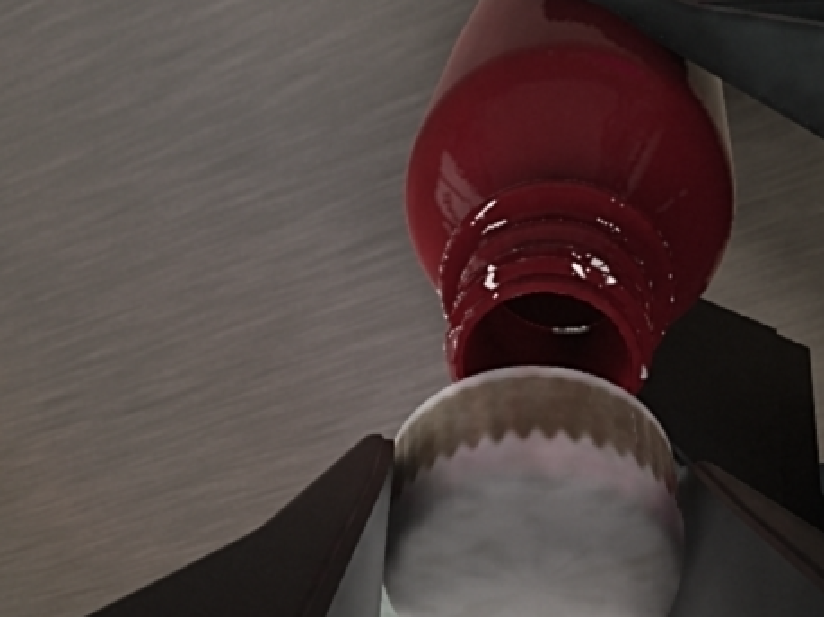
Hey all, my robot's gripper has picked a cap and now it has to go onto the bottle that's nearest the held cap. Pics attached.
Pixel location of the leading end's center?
(530, 479)
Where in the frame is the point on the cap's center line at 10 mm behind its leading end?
(533, 547)
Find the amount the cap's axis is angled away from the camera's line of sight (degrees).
42
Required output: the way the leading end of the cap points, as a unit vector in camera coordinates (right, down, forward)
[-0.03, -0.63, 0.78]
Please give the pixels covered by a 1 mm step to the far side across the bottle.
6.6
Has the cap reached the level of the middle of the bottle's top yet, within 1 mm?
no
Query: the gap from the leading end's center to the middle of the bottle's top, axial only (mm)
29
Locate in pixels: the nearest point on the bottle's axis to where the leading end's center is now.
(527, 509)
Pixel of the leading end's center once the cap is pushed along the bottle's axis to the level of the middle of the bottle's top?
(549, 339)
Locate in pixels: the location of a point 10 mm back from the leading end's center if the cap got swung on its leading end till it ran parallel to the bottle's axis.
(521, 540)
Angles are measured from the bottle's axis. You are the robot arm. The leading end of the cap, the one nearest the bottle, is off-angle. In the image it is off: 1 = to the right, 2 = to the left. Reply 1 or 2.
2
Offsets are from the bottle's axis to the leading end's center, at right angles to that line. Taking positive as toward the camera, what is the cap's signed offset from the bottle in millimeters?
+4 mm
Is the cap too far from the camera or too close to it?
Too close to the camera, by 4 mm.
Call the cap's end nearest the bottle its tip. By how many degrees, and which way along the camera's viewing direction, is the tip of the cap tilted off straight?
4° toward the camera
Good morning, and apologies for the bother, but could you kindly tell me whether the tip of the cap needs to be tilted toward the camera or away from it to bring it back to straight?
Away
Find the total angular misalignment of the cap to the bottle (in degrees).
8
